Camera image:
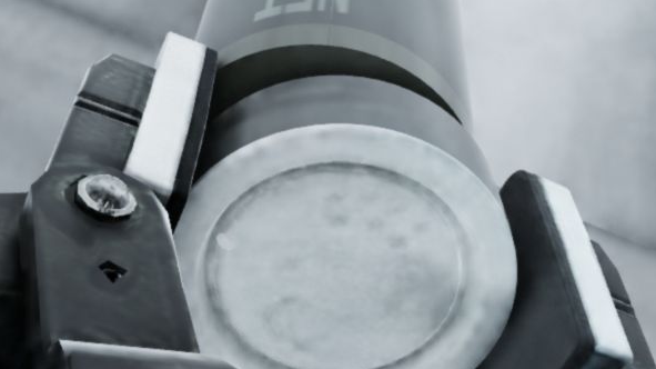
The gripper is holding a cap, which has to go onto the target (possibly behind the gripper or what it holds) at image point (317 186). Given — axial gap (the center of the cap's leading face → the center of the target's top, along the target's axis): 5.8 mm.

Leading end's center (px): (333, 225)
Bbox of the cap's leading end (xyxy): [168, 75, 498, 355]
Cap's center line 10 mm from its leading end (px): (336, 272)
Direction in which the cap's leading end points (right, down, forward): [-0.01, -0.48, 0.88]
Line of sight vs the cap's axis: 33°
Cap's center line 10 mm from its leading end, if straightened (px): (328, 278)
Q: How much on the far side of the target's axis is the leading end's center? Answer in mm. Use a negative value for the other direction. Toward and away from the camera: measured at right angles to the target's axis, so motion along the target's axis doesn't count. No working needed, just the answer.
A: 1
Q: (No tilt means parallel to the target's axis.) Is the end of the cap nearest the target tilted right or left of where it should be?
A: left
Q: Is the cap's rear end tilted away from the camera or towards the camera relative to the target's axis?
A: Towards
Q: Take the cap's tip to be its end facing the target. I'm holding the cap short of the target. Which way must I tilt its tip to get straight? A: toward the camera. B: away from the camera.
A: A
